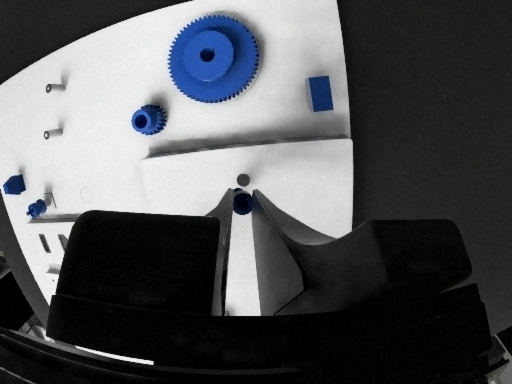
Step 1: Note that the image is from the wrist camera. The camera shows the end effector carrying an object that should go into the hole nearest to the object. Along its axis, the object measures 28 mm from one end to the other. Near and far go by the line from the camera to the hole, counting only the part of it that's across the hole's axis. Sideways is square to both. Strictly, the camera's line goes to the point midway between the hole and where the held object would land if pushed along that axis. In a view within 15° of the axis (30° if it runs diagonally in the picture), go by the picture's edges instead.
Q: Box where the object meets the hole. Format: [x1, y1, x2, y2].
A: [170, 140, 270, 240]
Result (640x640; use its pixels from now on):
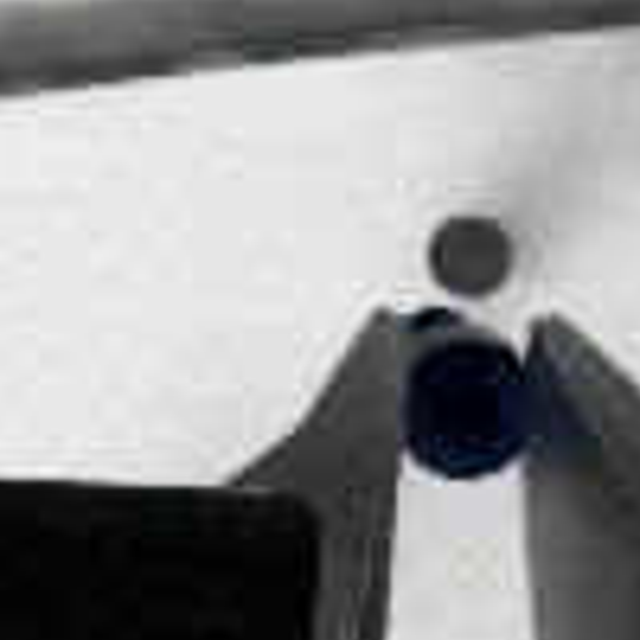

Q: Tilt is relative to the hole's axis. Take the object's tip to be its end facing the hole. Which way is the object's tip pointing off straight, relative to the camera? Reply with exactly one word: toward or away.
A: away

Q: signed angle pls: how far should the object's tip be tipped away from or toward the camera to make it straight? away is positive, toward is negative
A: -11°

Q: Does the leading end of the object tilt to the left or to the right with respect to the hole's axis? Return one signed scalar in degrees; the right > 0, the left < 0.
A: -10

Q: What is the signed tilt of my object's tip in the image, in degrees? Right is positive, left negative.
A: -10°

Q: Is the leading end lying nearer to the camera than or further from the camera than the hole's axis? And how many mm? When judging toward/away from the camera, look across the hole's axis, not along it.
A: further, 7.9 mm

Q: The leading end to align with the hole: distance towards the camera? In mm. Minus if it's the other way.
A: 7.9

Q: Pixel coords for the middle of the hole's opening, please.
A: (470, 256)

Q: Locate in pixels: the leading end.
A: (434, 344)

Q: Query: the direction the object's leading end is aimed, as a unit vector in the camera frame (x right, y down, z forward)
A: [-0.17, -0.20, 0.97]

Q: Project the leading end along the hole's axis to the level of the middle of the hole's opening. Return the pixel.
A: (443, 321)
